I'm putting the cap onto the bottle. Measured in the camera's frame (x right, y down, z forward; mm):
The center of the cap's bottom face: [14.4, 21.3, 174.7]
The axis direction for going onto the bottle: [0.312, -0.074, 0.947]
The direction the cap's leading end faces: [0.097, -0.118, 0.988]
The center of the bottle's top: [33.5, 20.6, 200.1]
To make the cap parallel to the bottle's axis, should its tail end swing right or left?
Left

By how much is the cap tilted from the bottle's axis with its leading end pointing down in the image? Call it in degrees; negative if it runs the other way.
-2

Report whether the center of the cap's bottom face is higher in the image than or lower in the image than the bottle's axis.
Higher

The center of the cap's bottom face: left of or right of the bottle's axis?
Left
